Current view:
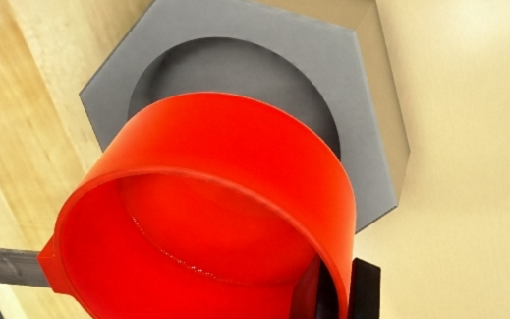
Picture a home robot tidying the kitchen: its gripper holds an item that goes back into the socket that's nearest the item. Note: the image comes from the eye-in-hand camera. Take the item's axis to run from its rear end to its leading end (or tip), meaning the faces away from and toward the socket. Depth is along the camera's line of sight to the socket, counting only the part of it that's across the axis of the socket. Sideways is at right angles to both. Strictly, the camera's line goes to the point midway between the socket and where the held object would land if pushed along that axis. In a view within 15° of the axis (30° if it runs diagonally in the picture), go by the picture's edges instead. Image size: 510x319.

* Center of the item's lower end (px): [229, 195]
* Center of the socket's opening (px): [227, 147]
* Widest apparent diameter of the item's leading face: 247 px
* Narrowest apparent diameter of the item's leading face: 180 px
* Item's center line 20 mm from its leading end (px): [209, 245]
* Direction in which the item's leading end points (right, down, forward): [0.28, -0.59, 0.75]
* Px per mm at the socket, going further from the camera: 2.6
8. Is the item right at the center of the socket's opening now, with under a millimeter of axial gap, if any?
No
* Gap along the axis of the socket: 26.6 mm
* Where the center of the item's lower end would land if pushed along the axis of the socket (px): [257, 154]
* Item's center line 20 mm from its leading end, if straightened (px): [203, 233]
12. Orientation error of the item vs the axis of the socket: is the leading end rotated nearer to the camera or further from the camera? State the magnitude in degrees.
6 degrees nearer
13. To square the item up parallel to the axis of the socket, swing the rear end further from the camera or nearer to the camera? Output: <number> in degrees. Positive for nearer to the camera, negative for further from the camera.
6
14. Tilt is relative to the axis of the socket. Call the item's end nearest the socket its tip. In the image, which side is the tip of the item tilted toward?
Left
